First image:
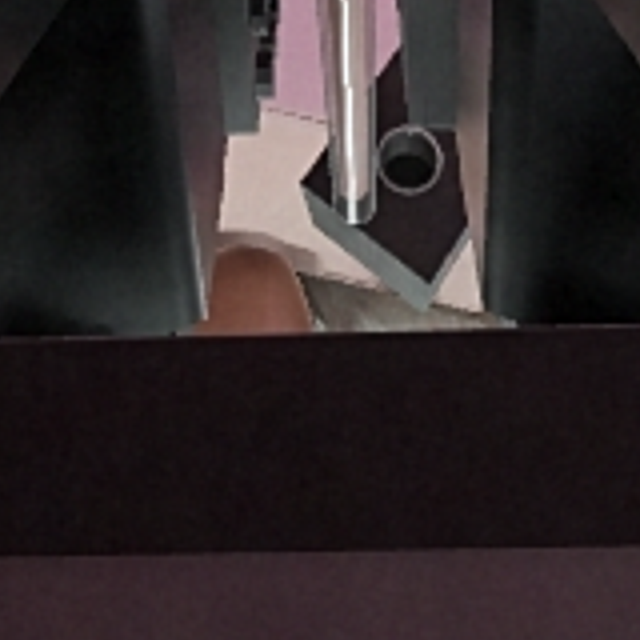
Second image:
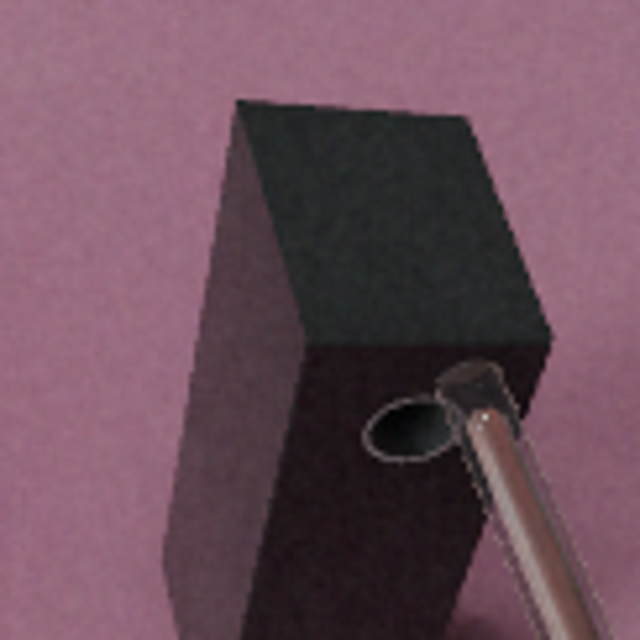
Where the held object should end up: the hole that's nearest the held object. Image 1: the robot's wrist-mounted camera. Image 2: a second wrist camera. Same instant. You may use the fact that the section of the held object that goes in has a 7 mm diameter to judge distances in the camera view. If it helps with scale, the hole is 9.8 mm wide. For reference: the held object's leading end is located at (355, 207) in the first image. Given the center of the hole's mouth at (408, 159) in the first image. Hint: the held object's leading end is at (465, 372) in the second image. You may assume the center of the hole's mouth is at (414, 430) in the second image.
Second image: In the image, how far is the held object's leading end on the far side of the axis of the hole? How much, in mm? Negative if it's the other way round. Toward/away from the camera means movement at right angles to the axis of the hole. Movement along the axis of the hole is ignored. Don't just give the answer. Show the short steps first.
The second image: leading end at (465, 372), hole at (414, 430)
The first image: leading end at (355, 207), hole at (408, 159)
Let g be the gap along the axis, d the offset away from the second image's camera, and s the offset to the right in the second image
s ≈ 7.0 mm
In the second image it looks -4.4 mm out along the axis: 0.79 g + 0.61 d - 0.01 s = -4.4
In the first image it looks -8.3 mm out along the axis: 0.24 g + 0.96 d + 0.12 s = -8.3
Solving: g = 2.3 mm, d = -10.1 mm
Answer: -10.1
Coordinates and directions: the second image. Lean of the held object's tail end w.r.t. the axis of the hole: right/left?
Right
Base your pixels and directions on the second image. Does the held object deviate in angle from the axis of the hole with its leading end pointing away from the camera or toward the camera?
Toward
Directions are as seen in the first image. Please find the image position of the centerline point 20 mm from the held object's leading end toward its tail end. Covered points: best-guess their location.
(351, 138)
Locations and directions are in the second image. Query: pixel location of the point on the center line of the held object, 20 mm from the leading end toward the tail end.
(535, 539)
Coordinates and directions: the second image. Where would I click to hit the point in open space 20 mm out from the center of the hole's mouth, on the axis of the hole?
(461, 574)
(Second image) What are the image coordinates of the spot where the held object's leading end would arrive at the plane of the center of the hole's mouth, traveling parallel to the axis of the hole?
(459, 356)
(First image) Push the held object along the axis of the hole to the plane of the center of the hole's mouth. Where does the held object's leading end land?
(355, 210)
